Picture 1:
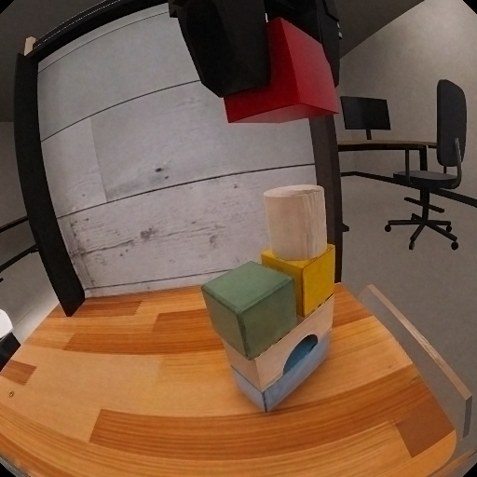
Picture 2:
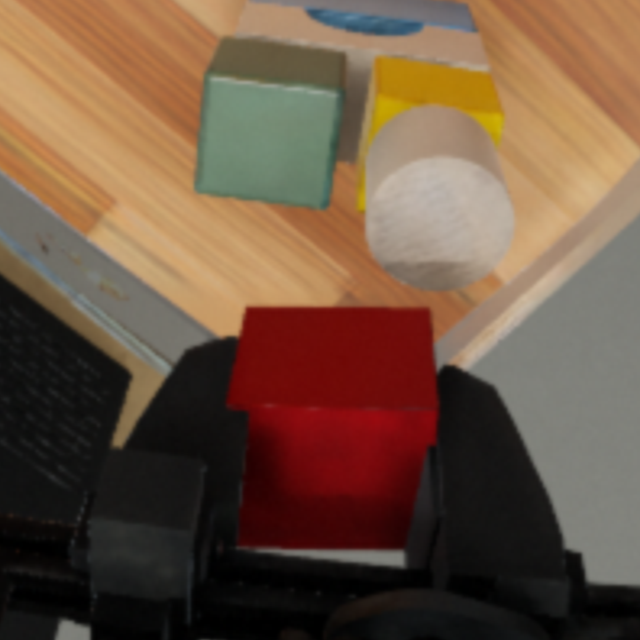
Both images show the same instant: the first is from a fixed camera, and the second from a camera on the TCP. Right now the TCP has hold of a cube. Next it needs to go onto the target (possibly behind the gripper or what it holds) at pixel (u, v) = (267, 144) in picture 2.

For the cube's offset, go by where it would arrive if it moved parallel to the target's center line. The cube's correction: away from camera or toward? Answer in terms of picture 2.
Toward the camera.
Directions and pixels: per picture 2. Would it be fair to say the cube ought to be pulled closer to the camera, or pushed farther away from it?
pulled
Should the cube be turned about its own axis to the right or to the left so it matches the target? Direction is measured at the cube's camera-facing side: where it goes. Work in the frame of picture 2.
Right
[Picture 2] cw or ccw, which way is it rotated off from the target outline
ccw
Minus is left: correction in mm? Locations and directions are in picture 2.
-18.2 mm
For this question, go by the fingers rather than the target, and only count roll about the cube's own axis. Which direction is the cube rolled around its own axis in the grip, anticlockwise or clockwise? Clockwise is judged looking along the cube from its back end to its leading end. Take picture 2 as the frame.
Anticlockwise
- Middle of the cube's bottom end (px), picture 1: (287,115)
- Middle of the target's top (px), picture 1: (245,280)
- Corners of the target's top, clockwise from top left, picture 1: (198,284), (251,258), (295,275), (238,312)
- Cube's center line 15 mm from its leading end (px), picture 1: (279,77)
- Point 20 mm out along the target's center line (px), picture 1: (238,236)
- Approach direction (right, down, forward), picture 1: [0.16, 0.93, 0.34]
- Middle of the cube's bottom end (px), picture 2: (338,377)
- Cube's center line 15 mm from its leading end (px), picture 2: (335,429)
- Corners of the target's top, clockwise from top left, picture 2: (203,72), (346,90), (328,213), (192,196)
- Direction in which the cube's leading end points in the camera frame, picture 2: [0.00, -0.46, 0.89]
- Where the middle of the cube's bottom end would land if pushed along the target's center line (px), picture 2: (343,220)
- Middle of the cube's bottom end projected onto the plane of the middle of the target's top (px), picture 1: (303,272)
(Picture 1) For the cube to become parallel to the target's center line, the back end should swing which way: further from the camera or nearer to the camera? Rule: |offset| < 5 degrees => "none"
none
